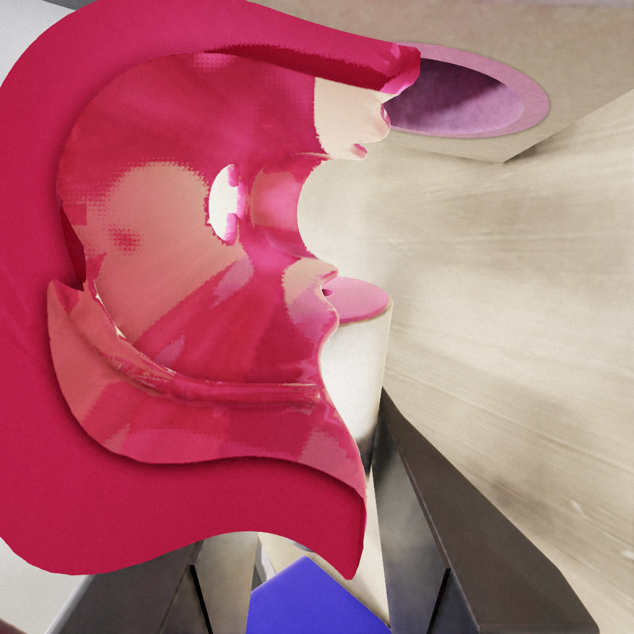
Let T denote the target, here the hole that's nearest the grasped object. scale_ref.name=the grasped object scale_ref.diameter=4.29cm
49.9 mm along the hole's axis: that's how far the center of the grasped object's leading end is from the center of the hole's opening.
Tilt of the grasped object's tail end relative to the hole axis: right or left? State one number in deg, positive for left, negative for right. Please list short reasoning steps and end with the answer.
Leading end at (321, 292)
10 mm back along its center line: (320, 321)
If it were straight, that would be at (314, 320)
The difference has a component of 6.1 px right
At about 3.09 px/mm, that's 6.1 / 3.09 = 2.0 mm
Its tail end leans asin(2.0 / 10) = 12° that way, so its leading end points left
Answer: -12

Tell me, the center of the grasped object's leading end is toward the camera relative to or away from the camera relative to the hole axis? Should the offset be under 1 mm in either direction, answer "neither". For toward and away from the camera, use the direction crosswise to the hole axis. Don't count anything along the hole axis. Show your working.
Leading end at (321, 292), hole at (414, 105)
Gap along the axis ≈ 49.9 mm
Pushed straight in, it lands at (367, 84)
Its miss has a component of 11.2 px toward the camera
Scale that way ≈ 1.58 px/mm
Offset = 11.2 / 1.58 = 7.1 mm
Answer: Toward
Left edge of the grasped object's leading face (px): (254, 287)
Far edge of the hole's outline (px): (402, 127)
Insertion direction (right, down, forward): [0.20, -0.87, -0.44]
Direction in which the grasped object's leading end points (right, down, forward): [0.01, -0.91, -0.41]
